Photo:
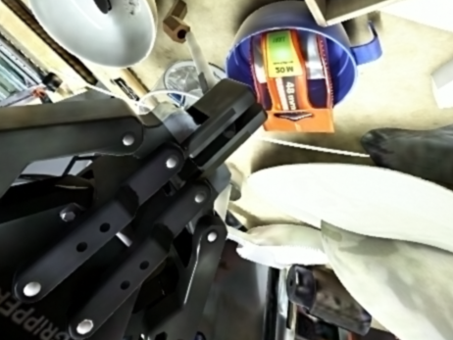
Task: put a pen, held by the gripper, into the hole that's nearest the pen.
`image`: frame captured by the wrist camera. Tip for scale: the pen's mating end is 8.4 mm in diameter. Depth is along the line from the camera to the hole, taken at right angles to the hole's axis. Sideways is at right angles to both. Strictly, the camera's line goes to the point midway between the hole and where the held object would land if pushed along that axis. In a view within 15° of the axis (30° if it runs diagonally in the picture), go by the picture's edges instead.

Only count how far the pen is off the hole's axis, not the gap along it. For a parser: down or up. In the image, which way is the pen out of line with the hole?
up
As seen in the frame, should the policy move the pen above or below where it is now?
Below
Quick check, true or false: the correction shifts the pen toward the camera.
True
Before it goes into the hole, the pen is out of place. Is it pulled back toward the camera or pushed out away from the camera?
Pushed out
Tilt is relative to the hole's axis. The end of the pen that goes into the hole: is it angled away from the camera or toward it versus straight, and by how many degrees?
Away from the camera, 18.2°
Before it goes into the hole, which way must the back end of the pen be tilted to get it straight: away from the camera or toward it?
The back end must be tilted 18.2° away from the camera.
